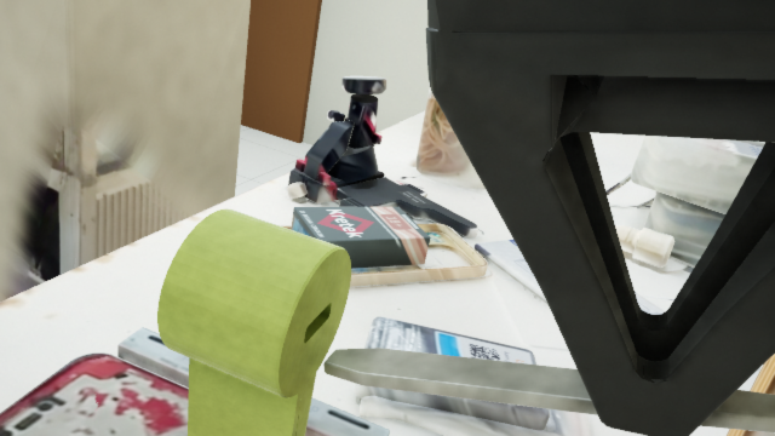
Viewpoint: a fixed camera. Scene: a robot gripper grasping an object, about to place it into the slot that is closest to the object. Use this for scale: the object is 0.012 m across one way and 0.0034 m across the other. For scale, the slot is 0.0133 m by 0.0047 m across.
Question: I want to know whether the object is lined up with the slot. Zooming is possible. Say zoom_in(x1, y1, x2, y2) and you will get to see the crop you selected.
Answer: zoom_in(210, 166, 480, 436)
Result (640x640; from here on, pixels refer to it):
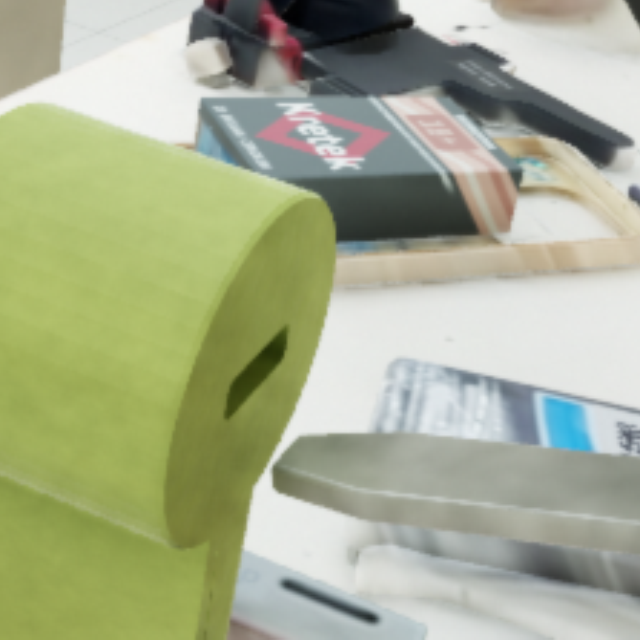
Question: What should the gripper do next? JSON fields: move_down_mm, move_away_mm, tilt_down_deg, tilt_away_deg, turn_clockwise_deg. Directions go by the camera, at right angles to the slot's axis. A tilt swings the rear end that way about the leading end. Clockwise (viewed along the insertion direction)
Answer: {"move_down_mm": -7.3, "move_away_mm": -6.1, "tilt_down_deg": 13, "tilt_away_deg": 13, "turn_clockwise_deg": 0}
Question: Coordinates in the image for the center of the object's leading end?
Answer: (283, 462)
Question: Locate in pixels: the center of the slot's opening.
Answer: (257, 370)
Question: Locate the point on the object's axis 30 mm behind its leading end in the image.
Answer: (574, 496)
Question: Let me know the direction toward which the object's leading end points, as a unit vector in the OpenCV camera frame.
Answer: [-0.92, -0.01, 0.39]
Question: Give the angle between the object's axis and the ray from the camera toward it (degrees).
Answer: 62.5°
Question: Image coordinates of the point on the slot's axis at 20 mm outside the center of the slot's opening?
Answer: (448, 443)
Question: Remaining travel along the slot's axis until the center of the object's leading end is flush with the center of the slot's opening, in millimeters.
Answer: 4.1 mm
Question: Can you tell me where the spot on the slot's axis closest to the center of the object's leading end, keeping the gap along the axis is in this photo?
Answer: (295, 385)
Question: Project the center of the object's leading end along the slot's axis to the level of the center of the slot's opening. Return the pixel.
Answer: (246, 448)
